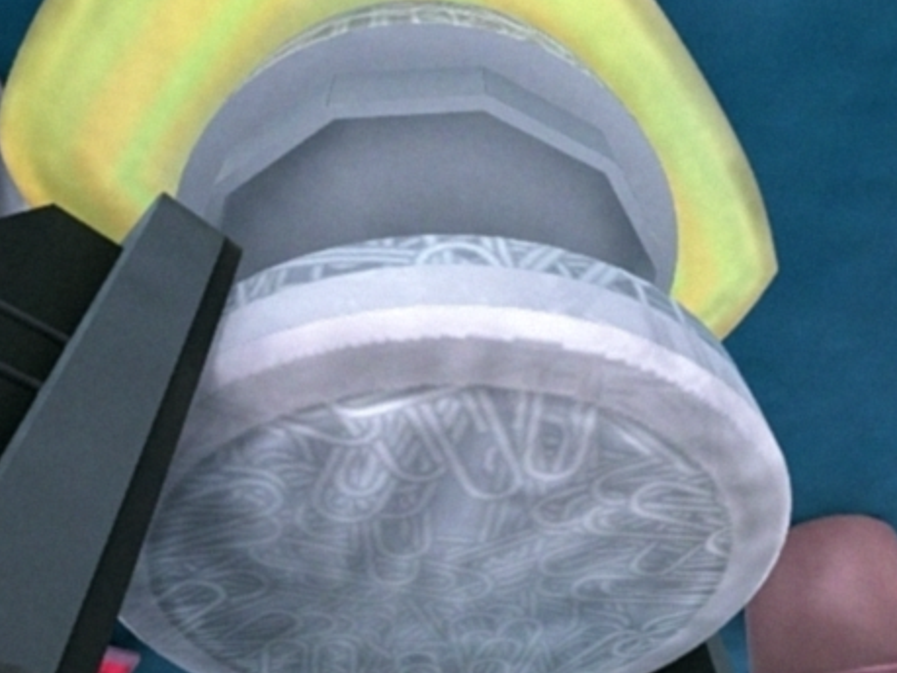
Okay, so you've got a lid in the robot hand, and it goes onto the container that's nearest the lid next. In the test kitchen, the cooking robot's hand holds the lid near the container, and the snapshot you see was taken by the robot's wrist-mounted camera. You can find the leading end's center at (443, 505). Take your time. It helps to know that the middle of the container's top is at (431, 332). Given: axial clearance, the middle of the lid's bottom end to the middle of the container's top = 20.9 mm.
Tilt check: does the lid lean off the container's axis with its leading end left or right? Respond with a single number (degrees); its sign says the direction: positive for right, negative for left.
-1
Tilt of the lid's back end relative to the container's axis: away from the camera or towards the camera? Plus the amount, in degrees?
towards, 1 deg
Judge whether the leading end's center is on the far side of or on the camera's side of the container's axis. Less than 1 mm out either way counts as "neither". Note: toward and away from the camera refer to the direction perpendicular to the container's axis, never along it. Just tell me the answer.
far side
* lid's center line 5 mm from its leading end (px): (445, 546)
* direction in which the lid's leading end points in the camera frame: [-0.06, -0.68, 0.73]
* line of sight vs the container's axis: 39 deg
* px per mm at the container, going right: 8.5
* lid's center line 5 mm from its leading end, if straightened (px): (444, 547)
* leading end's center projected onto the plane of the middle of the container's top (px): (440, 368)
